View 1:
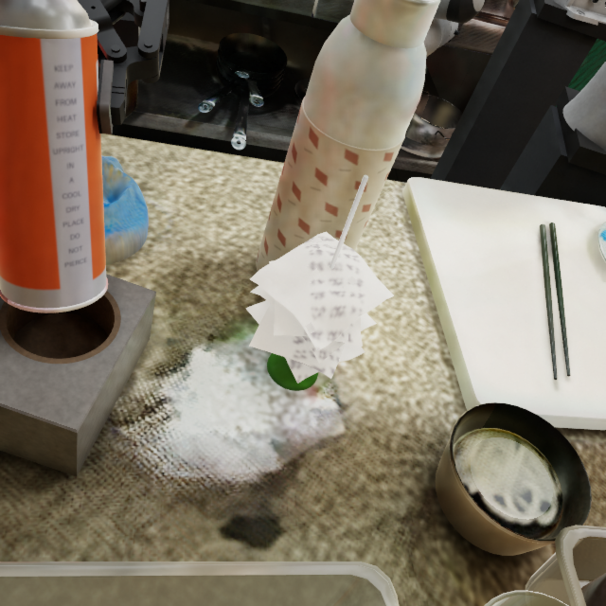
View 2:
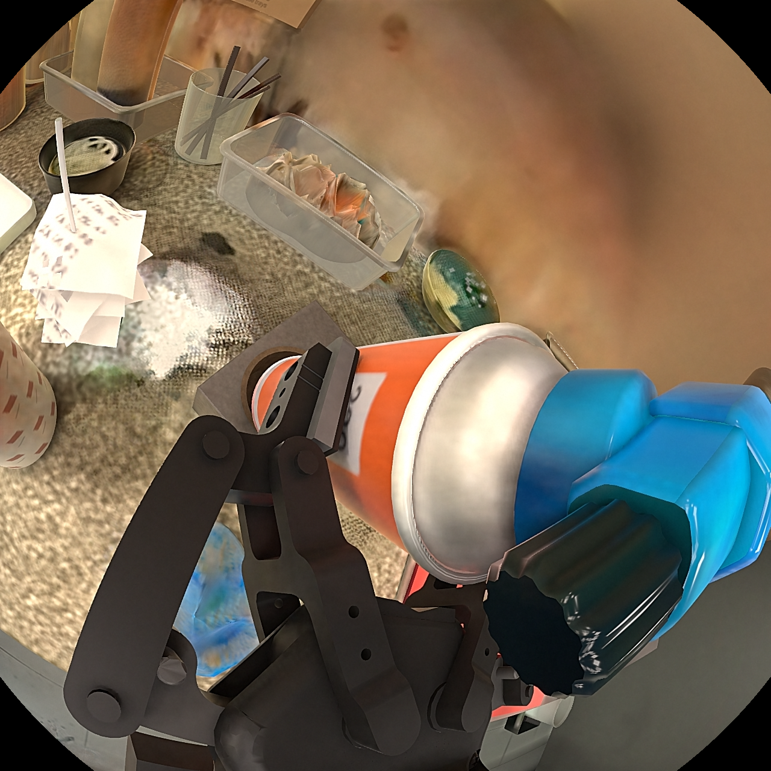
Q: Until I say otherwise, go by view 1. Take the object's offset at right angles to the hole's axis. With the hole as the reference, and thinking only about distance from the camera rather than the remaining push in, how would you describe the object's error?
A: Further from the camera than the target
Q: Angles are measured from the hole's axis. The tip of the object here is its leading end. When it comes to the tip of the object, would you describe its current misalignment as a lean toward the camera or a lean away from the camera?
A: Toward
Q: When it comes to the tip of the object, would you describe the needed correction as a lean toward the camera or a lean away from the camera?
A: Away
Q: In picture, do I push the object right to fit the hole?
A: Yes
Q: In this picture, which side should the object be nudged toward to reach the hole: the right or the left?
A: It should be nudged toward the right.
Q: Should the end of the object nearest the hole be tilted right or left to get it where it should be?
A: left
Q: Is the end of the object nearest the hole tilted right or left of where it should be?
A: right
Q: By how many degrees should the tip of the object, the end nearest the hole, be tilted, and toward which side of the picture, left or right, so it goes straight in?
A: 2.8° to the left
